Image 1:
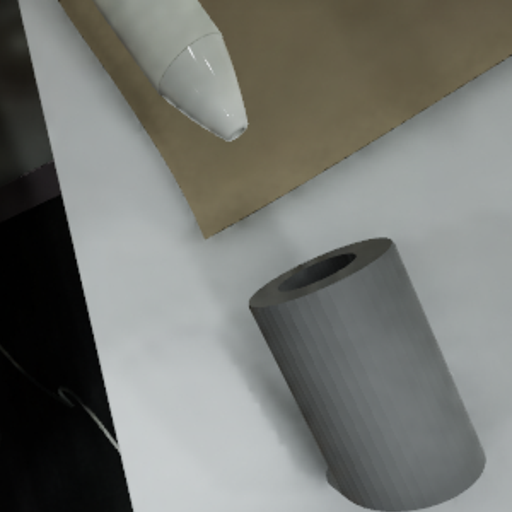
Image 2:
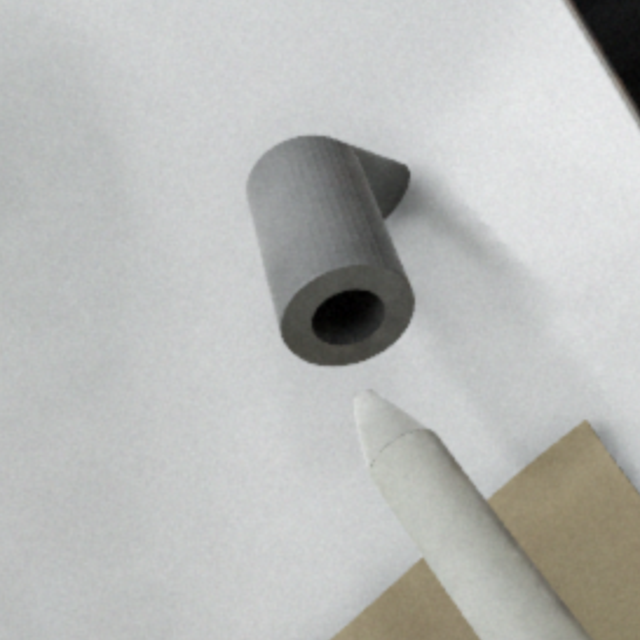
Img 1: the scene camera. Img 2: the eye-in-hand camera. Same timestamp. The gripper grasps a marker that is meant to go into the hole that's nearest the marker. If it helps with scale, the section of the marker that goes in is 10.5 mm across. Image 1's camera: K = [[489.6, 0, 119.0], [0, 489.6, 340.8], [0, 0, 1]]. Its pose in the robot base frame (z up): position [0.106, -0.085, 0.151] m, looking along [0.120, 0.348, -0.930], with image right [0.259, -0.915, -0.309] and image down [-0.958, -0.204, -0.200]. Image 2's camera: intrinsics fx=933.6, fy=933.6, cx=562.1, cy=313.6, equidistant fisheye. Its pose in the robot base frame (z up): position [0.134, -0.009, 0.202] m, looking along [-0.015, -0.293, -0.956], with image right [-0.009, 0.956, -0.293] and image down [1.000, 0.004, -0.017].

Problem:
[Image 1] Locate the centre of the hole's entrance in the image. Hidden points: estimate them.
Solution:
(315, 272)

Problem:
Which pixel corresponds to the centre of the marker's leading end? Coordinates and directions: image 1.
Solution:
(237, 133)

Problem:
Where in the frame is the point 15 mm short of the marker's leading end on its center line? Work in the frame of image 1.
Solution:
(173, 43)

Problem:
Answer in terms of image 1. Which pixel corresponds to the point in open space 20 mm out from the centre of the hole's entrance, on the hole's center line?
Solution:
(259, 151)

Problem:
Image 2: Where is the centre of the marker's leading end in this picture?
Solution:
(363, 397)

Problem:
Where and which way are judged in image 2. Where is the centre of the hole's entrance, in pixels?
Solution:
(348, 318)

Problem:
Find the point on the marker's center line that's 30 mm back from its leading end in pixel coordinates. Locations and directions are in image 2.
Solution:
(484, 570)

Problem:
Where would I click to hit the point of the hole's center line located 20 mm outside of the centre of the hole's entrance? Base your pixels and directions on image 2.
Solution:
(381, 412)

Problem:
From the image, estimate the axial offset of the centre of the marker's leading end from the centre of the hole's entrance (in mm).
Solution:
23 mm

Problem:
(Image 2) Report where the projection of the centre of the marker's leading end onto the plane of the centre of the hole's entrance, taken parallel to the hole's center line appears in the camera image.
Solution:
(325, 284)

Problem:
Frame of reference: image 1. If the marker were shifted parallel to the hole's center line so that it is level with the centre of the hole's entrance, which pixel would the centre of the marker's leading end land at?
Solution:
(311, 289)

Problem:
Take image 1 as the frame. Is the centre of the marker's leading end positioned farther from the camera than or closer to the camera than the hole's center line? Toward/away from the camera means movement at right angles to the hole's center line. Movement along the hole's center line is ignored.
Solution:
closer

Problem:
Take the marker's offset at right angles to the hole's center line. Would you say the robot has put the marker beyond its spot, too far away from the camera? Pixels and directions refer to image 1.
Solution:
No

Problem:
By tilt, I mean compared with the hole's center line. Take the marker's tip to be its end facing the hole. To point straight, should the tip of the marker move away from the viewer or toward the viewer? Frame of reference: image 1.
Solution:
away

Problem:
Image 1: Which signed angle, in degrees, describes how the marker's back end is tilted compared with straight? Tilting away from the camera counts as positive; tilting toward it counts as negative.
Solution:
+10°

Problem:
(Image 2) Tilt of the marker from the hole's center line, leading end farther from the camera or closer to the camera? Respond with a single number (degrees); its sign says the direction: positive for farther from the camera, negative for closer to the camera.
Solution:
-6
